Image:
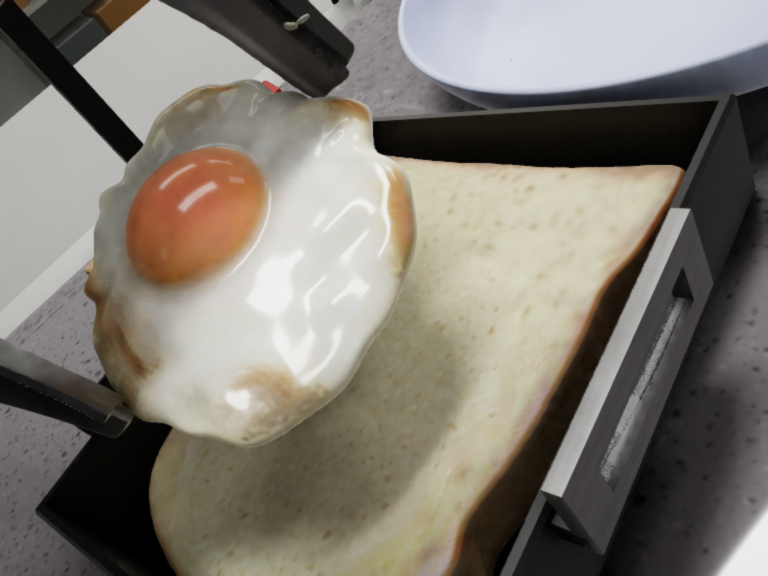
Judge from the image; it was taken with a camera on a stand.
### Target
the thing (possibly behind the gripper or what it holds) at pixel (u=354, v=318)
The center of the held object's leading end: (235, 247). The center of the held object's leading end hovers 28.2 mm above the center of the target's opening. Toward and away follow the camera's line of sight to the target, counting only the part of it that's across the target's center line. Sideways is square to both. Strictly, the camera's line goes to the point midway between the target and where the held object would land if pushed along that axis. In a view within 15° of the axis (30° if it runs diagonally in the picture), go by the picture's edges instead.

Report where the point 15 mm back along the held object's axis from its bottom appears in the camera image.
(198, 213)
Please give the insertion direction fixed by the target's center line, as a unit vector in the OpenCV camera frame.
[0.48, 0.63, 0.62]
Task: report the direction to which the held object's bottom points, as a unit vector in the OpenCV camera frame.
[0.39, 0.47, 0.79]
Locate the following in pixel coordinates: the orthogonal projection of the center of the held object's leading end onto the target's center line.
(292, 243)
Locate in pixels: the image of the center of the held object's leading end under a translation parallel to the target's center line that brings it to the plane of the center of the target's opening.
(299, 317)
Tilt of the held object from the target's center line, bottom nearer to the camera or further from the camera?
further
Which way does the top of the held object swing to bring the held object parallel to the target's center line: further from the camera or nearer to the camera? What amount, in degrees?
further, 14°
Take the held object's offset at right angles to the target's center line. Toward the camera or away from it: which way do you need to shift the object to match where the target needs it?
Toward
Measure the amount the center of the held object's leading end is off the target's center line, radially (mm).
19.2 mm
